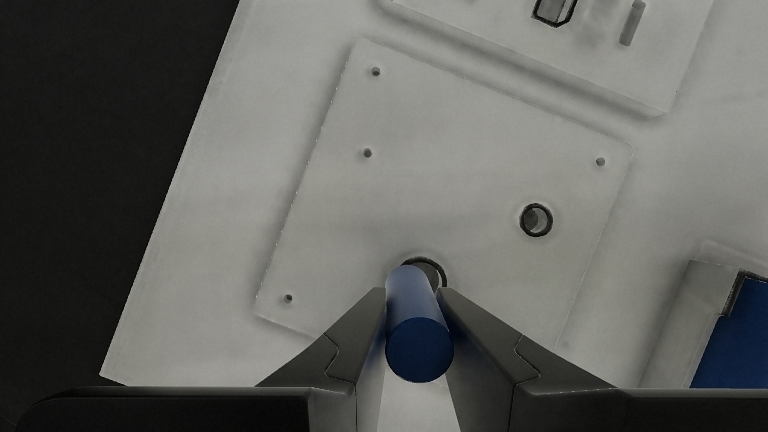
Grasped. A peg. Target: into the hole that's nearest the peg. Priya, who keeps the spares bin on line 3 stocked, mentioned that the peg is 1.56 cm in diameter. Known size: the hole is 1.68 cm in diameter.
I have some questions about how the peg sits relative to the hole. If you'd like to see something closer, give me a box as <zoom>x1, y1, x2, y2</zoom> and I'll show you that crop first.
<zoom>350, 230, 490, 370</zoom>
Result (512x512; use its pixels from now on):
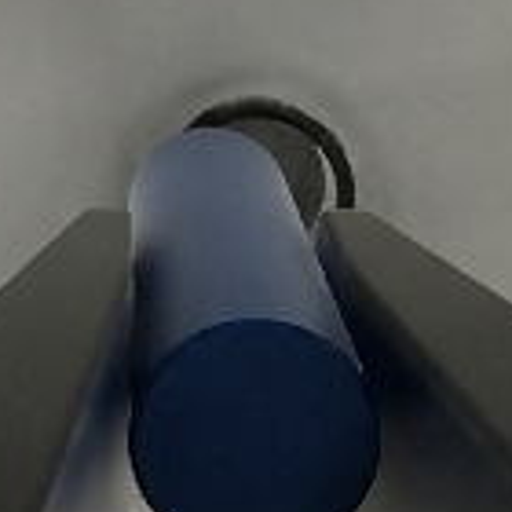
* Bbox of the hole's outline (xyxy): [173, 118, 338, 283]
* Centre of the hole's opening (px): (255, 200)
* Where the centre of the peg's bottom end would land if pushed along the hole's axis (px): (204, 192)
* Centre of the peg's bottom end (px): (208, 203)
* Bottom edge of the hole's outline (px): (255, 283)
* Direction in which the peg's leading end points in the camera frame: [0.01, -0.11, 0.99]
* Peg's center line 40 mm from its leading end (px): (242, 380)
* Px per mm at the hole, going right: 9.8
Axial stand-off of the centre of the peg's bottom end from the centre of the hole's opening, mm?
Unclear when looking along the axis: probably 2 to 17 mm. A look from the side would settle it.
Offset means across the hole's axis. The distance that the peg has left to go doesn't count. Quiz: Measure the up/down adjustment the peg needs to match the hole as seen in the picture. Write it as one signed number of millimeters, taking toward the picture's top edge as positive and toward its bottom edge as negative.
-0.8 mm
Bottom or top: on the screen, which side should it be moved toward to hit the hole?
bottom
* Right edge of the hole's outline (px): (338, 200)
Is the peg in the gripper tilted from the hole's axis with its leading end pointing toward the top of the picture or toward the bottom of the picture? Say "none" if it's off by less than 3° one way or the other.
Up
